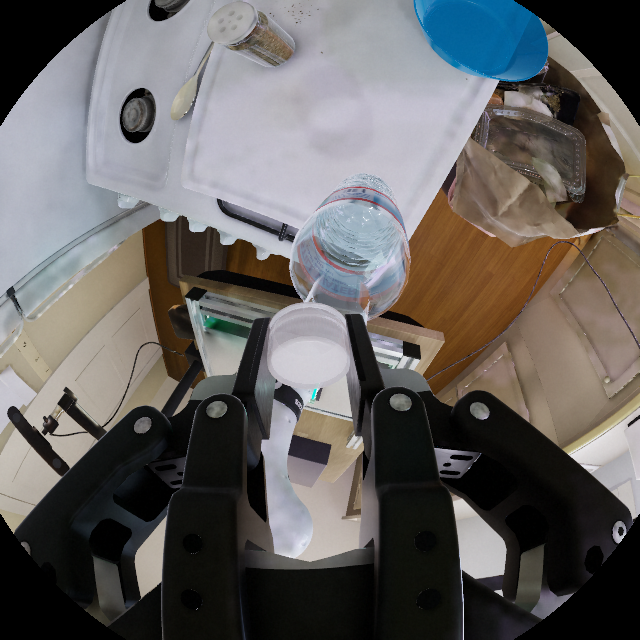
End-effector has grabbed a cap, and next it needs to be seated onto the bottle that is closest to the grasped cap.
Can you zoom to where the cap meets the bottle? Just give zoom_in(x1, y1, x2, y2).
zoom_in(260, 240, 410, 390)
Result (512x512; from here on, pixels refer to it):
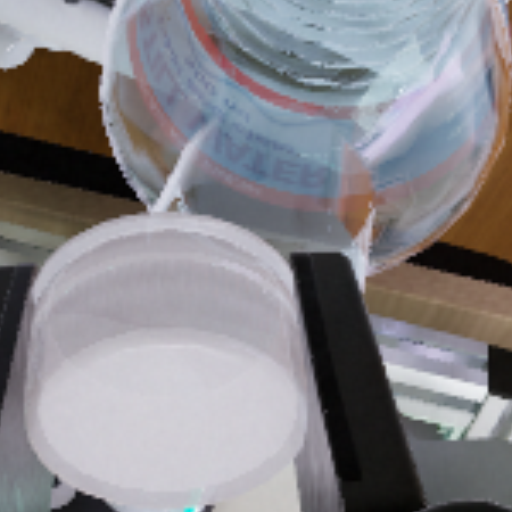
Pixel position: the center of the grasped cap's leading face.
(165, 320)
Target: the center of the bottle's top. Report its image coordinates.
(251, 273)
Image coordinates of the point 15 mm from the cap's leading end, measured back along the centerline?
(168, 436)
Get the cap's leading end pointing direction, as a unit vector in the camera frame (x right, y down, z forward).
[-0.05, -0.66, 0.75]
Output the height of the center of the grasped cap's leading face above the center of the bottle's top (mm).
8.2 mm
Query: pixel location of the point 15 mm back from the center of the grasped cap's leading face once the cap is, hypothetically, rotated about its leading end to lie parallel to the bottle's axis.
(124, 429)
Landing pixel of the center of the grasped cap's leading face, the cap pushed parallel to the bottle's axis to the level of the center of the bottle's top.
(184, 270)
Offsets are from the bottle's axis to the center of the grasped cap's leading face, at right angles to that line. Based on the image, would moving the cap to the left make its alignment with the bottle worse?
Yes
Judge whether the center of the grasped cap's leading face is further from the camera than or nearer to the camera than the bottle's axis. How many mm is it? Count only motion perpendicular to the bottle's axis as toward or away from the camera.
Further, 2.6 mm
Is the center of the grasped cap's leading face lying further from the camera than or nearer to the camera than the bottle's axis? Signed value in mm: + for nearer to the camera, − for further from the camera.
-2.6
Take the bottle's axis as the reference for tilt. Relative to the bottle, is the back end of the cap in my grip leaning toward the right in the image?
Yes
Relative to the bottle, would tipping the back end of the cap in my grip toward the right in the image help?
No
